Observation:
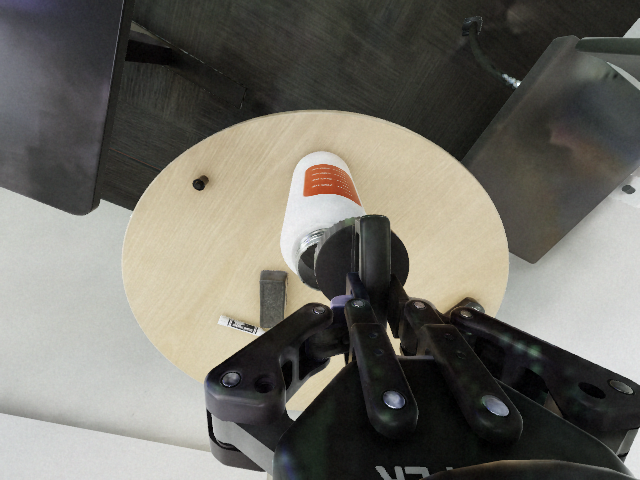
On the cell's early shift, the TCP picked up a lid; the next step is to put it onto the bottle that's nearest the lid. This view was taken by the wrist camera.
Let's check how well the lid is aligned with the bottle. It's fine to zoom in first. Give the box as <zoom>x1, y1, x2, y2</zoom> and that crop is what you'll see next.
<zoom>240, 110, 480, 350</zoom>
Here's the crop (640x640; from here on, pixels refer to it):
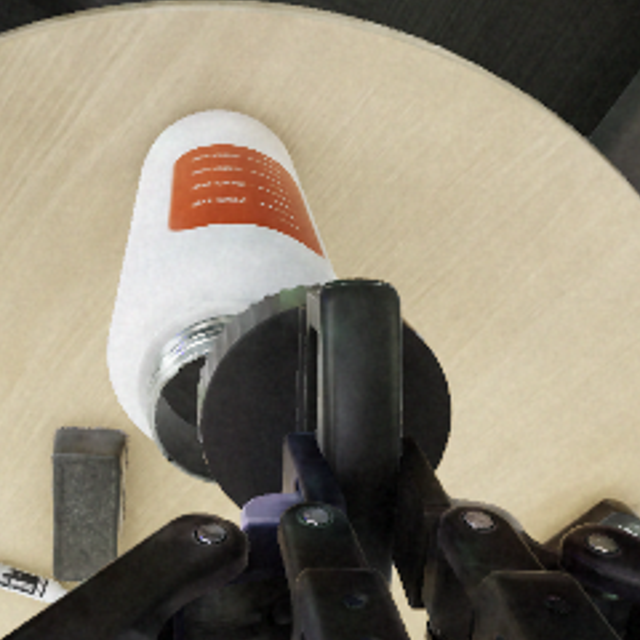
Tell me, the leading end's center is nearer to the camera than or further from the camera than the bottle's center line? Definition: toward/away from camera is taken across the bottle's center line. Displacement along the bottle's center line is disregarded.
Nearer
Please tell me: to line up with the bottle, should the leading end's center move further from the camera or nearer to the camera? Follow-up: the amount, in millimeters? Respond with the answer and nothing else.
14 mm further
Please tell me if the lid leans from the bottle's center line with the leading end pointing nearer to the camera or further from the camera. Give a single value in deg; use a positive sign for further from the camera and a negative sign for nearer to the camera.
14
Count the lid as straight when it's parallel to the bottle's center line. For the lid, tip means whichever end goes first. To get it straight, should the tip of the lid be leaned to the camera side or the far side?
Lean it 14° to the camera side.
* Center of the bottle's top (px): (237, 420)
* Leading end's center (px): (313, 397)
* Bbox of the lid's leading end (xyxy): [197, 282, 429, 501]
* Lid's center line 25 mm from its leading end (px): (328, 431)
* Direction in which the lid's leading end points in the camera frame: [-0.02, -0.29, 0.96]
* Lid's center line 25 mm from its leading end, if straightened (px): (326, 451)
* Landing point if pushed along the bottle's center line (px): (307, 372)
